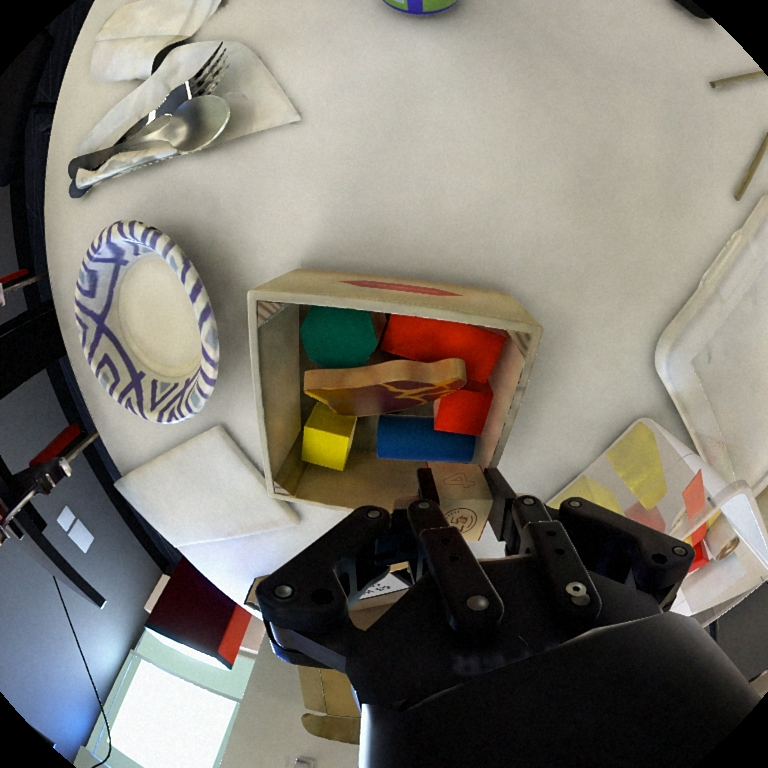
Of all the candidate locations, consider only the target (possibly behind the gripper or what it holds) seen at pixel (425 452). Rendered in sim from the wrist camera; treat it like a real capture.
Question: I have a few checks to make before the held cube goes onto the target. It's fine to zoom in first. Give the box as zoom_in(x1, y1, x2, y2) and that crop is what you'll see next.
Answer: zoom_in(340, 340, 610, 610)
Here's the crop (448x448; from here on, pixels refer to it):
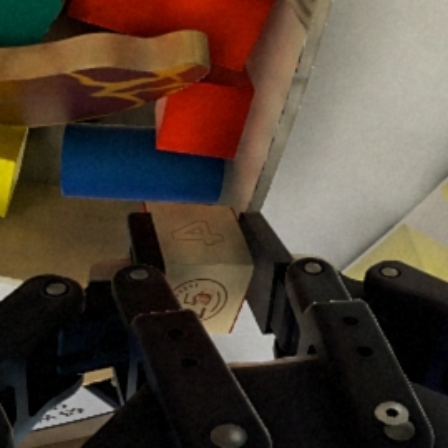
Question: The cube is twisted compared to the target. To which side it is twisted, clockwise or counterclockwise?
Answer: Clockwise
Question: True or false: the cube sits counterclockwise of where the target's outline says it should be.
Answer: False.
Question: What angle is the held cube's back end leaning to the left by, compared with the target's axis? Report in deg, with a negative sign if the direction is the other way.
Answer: -7
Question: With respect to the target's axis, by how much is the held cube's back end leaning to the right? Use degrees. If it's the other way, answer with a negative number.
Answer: 7
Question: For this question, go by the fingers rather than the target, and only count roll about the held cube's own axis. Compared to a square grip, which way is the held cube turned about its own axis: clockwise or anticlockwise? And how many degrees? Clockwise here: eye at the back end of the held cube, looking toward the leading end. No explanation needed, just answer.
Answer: Clockwise, 7°
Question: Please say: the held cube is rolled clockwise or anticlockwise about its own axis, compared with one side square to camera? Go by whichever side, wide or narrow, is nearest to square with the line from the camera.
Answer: Clockwise
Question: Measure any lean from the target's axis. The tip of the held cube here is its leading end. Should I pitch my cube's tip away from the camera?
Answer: No.
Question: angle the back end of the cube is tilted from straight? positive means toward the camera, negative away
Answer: +6°
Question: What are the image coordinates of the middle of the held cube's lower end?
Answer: (178, 238)
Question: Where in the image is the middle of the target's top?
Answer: (141, 187)
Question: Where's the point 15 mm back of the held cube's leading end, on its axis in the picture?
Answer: (186, 268)
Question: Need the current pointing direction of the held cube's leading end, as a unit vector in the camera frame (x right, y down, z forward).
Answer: [0.00, -0.36, 0.93]
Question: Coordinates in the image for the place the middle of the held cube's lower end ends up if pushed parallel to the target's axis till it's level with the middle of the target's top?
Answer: (175, 181)
